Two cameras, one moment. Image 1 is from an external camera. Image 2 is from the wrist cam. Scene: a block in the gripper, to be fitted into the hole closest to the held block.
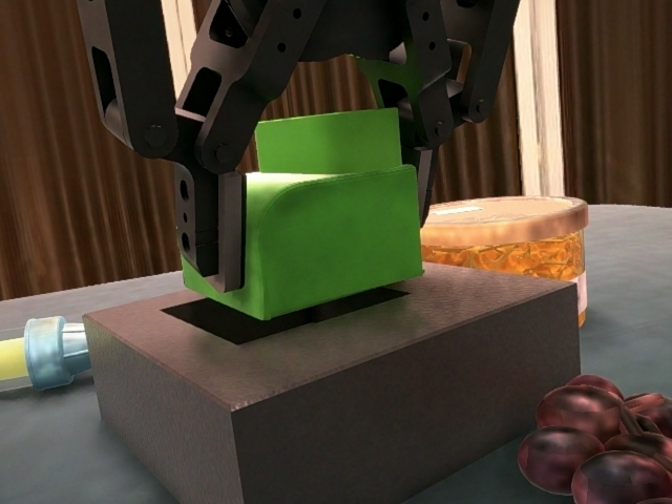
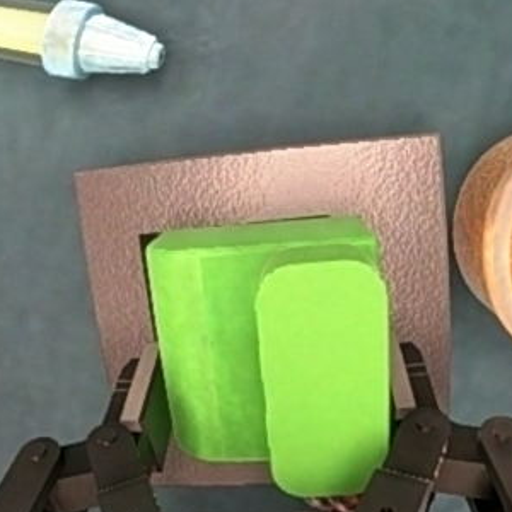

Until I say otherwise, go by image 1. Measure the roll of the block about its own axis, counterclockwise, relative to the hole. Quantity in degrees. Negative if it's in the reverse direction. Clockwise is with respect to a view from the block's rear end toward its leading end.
-1

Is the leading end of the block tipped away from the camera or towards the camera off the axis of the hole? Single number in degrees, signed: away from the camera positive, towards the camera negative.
+2

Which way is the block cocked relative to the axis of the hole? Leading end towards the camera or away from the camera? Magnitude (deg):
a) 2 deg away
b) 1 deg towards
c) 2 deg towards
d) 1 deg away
a

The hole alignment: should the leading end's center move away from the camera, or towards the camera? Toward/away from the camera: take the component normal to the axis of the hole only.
Towards

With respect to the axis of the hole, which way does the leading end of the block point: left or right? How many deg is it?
Left, 1 deg
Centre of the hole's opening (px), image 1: [280, 301]
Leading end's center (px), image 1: [300, 281]
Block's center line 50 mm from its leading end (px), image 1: [284, 139]
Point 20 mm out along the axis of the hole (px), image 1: [273, 245]
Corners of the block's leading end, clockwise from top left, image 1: [183, 286], [324, 253], [425, 275], [264, 321]
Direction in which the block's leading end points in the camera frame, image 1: [0.09, 0.97, 0.20]
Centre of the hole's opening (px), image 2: [243, 318]
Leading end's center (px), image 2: [270, 317]
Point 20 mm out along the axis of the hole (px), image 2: [236, 338]
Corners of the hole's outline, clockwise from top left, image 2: [138, 234], [330, 214], [344, 396], [166, 408]
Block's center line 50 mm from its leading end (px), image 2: [259, 383]
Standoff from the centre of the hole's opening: 5.1 mm
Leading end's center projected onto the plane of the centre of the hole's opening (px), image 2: [270, 312]
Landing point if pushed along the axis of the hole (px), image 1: [301, 295]
